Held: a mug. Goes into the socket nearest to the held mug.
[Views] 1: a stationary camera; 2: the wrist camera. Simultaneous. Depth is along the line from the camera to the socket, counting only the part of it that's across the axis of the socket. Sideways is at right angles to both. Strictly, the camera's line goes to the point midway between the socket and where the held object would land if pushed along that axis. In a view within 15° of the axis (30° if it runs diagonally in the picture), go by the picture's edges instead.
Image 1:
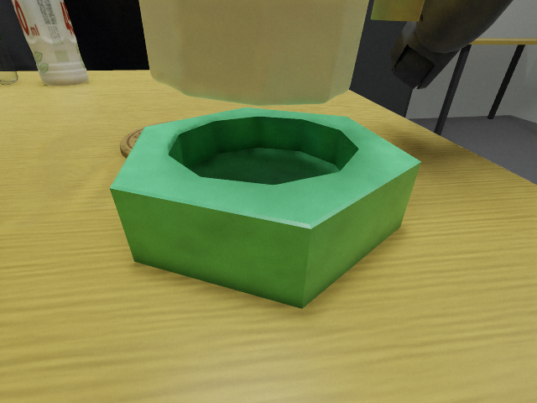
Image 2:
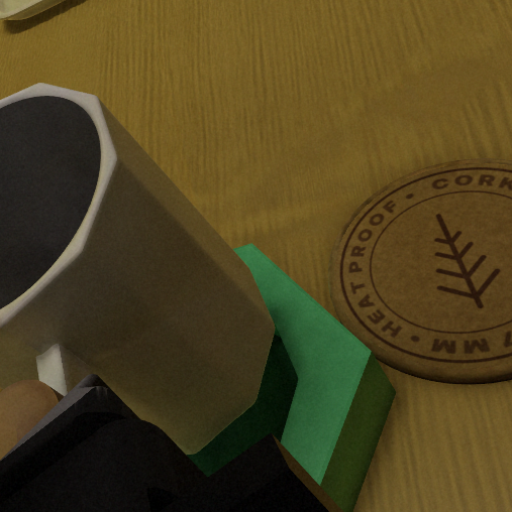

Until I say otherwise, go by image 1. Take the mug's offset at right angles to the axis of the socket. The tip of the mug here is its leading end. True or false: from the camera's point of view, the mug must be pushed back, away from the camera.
False
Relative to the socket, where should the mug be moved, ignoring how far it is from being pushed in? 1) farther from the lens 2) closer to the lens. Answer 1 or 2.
2
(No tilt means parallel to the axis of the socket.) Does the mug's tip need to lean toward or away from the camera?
It needs to lean toward the camera.
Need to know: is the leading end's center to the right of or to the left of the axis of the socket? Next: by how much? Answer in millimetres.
4.9 mm left
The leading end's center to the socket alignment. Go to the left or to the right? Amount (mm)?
4.9 mm right
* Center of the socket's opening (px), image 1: [263, 141]
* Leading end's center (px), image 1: [252, 83]
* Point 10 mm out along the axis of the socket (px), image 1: [263, 120]
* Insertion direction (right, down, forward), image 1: [-0.01, 0.85, 0.53]
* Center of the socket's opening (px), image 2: [182, 391]
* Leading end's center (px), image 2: [165, 349]
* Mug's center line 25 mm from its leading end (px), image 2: [131, 321]
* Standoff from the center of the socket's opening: 25.3 mm
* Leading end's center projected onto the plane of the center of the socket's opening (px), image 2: [194, 378]
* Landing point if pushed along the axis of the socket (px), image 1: [253, 137]
